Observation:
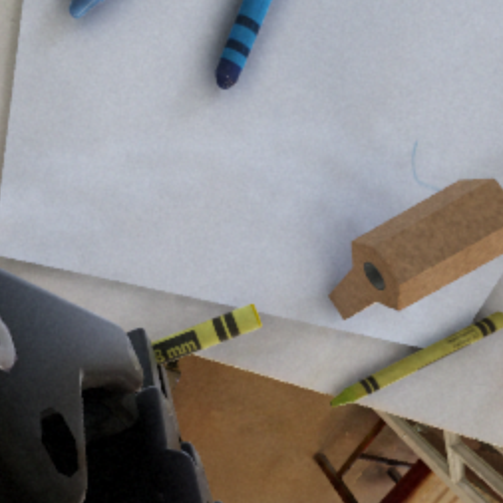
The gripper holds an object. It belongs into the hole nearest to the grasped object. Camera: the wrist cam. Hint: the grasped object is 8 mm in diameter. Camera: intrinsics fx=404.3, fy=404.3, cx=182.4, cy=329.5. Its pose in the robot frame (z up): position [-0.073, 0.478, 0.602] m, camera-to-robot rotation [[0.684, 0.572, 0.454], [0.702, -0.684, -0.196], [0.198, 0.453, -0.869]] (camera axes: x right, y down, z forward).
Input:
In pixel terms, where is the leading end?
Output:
(257, 314)
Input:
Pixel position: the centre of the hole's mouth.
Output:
(373, 276)
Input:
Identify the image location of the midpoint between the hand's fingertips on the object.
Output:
(124, 361)
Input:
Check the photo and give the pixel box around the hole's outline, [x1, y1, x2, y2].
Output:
[364, 263, 383, 288]
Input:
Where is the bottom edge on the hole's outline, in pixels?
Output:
(381, 288)
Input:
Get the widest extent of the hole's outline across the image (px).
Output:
29
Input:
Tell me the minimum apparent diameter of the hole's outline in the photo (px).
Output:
12
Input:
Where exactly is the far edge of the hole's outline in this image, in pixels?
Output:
(368, 278)
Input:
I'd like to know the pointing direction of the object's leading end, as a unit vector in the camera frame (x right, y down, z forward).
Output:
[0.92, -0.36, -0.15]
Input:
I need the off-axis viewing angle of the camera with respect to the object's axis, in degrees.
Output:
88
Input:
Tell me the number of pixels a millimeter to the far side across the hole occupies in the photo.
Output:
1.4
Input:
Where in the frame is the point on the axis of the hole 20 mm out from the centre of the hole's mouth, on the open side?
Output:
(315, 308)
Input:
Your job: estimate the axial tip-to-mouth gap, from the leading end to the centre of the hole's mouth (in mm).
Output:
36
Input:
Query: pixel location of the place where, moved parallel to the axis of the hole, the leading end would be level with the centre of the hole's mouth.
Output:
(362, 255)
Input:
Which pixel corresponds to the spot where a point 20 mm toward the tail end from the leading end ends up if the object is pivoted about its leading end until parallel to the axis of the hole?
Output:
(201, 346)
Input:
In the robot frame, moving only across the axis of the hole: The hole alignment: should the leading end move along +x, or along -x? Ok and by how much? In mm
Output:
6 mm +x
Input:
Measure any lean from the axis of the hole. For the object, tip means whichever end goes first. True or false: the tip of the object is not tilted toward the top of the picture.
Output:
True
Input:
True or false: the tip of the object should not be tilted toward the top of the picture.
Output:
False
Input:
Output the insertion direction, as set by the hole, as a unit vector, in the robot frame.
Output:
[0.28, 0.96, 0.00]
